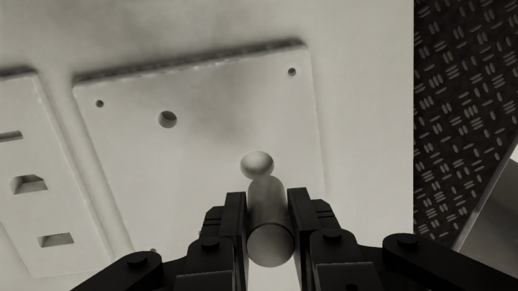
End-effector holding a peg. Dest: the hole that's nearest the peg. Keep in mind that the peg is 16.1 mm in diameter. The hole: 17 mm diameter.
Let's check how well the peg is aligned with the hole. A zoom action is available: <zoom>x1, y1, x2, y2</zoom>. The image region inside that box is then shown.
<zoom>140, 31, 400, 291</zoom>
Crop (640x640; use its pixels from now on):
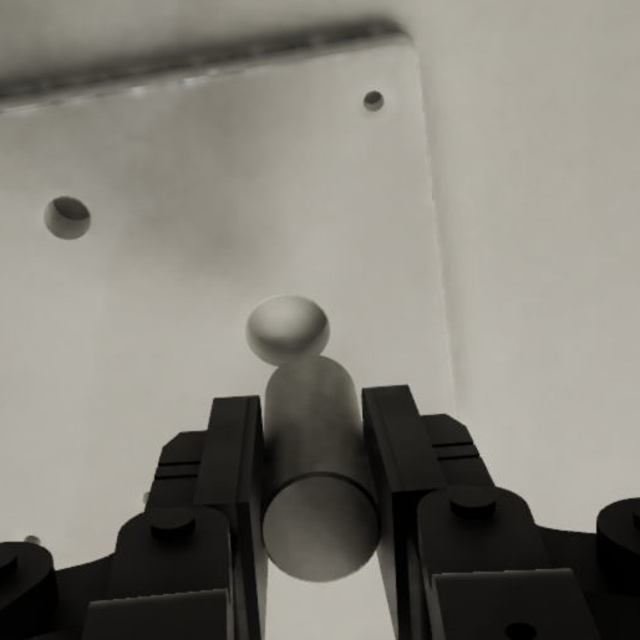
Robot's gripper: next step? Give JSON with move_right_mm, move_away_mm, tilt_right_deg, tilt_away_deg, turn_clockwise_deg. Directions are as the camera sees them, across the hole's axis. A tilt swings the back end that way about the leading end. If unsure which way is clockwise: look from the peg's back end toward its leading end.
{"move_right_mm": -4.1, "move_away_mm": 4.2, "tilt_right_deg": 0, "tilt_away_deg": 13, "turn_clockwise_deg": 0}
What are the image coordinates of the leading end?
[310, 396]
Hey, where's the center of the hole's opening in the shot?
[287, 331]
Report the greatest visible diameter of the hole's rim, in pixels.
84
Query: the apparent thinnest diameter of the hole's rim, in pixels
72
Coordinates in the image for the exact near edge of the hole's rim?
[285, 294]
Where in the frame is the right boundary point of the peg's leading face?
[356, 395]
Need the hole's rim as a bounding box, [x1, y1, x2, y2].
[245, 294, 329, 367]
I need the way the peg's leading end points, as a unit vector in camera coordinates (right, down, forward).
[-0.01, -0.25, 0.97]
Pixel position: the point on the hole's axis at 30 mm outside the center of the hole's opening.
[288, 415]
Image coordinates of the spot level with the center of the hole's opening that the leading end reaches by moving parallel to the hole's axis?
[306, 312]
